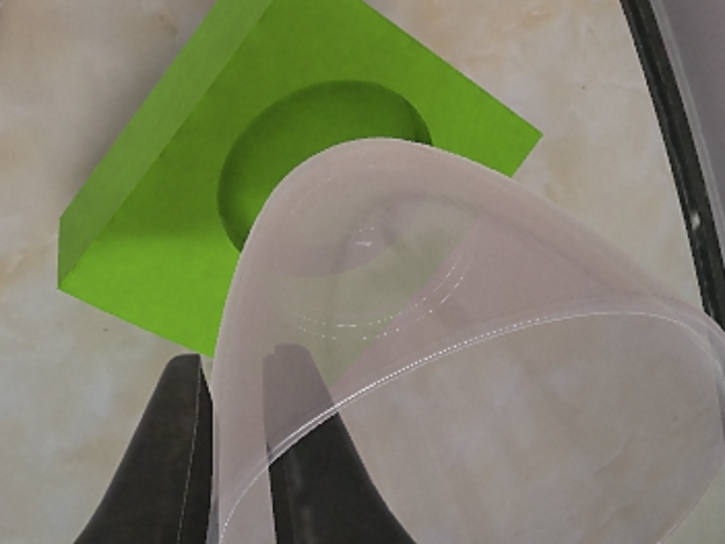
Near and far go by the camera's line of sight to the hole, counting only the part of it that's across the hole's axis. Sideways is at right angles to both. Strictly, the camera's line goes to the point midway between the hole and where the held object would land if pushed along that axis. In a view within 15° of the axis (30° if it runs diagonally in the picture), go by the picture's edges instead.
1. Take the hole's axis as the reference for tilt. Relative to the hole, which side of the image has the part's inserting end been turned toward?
Right
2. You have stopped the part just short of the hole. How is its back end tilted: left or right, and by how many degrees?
Left, 4.6°
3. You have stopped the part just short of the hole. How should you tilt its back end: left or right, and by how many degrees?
Right, 4.6°
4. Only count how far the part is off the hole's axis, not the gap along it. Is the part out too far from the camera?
No
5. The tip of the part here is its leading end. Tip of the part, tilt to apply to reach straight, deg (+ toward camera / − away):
7.3°
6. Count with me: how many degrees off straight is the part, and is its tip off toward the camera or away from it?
7.3 degrees, away from the camera.
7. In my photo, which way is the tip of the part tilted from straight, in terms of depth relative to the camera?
Away from the camera
